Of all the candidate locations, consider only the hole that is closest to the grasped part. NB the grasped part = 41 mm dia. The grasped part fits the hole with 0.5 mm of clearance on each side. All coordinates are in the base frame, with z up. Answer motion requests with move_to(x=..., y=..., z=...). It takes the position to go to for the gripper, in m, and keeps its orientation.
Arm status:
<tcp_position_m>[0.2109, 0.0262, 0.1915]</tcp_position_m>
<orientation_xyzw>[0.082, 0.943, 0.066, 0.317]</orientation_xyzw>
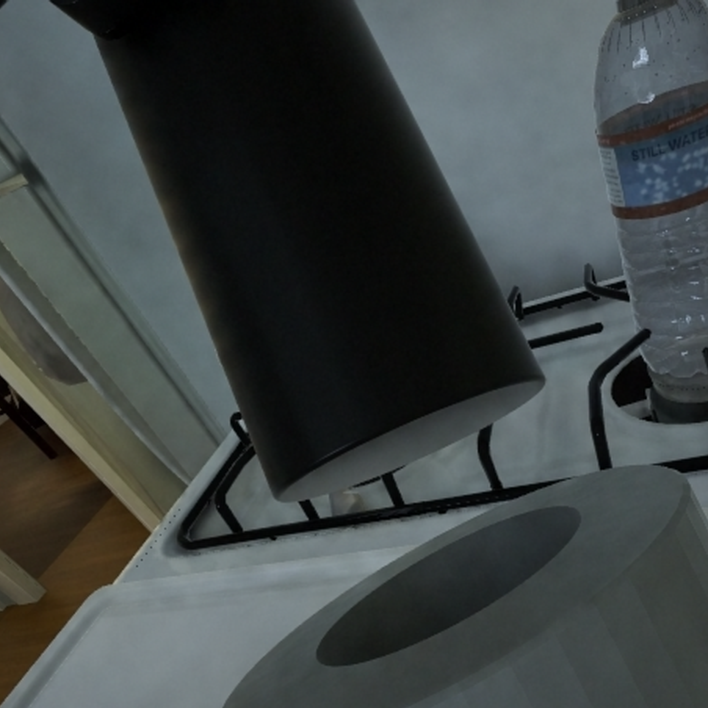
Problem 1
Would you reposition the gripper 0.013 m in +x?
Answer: move_to(x=0.2239, y=0.0262, z=0.1915)
